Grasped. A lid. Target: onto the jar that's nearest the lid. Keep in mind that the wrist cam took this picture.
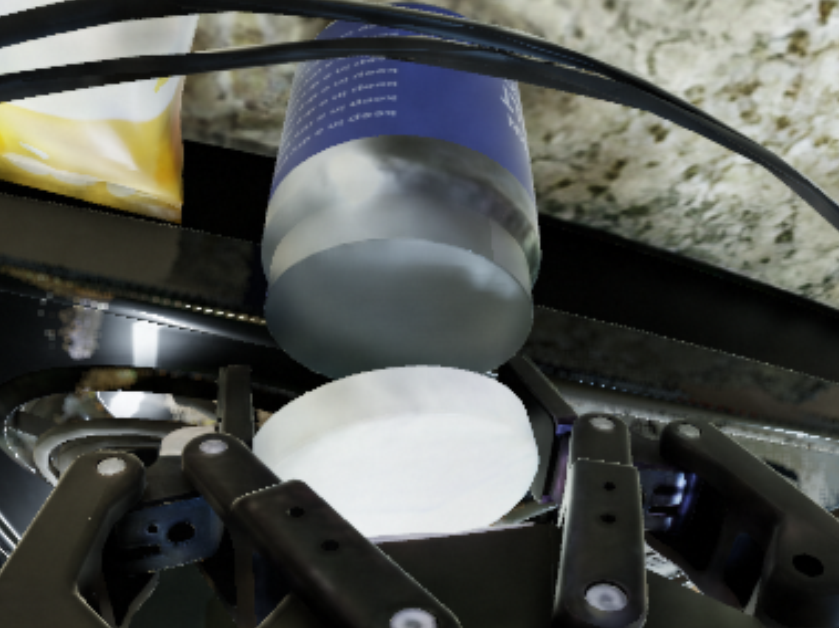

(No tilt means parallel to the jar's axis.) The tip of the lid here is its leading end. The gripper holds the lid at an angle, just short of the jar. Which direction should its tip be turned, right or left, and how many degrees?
Right, 12 degrees

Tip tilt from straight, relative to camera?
10° away from the camera.

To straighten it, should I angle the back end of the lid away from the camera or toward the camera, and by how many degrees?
Away from the camera, 10 degrees

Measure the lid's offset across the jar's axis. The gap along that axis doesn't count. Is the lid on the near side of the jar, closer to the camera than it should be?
No

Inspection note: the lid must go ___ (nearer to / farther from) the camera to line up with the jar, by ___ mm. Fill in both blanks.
Nearer to, 23.1 mm
